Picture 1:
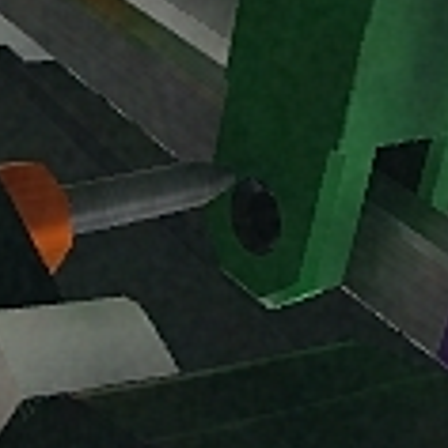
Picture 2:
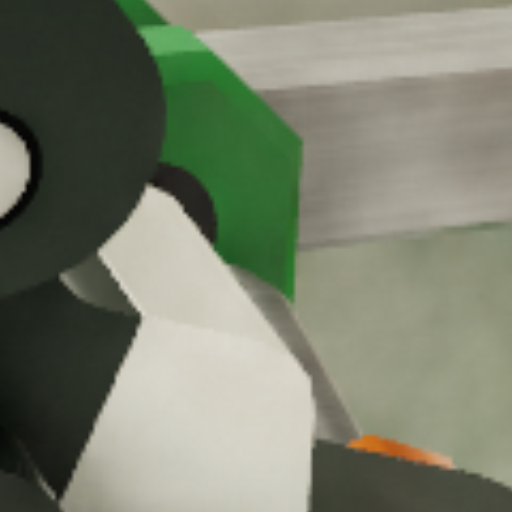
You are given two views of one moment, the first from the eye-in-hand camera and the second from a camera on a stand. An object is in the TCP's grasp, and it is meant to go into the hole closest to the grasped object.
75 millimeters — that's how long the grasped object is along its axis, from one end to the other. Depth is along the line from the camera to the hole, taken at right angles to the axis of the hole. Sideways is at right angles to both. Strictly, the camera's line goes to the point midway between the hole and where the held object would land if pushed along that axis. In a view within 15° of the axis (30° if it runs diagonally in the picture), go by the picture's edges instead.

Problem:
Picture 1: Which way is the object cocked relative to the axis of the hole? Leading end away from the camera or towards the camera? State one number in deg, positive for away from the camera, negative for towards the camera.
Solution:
9.3
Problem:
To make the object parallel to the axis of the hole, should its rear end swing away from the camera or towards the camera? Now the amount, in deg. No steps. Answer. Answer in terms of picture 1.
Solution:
9.3 degrees away
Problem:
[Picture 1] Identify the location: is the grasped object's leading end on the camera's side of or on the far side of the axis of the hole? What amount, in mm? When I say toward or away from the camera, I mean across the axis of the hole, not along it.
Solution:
2.8 mm to the far side
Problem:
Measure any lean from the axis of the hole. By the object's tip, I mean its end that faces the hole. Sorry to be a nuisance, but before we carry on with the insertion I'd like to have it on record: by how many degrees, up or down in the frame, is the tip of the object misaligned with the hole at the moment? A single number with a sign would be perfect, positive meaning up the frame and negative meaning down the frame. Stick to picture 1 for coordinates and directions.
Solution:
+2.2°
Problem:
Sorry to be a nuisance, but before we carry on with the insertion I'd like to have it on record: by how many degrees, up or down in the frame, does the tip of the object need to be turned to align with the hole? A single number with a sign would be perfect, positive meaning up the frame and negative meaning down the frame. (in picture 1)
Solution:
-2.2°
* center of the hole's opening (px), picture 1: (254, 216)
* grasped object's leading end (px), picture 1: (227, 176)
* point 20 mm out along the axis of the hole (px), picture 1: (128, 241)
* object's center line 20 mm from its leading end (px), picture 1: (117, 200)
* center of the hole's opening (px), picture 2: (143, 238)
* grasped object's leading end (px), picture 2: (227, 282)
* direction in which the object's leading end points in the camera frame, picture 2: [-0.26, -0.57, 0.78]
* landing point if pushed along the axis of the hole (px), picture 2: (220, 276)
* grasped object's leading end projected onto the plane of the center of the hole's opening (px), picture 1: (233, 175)
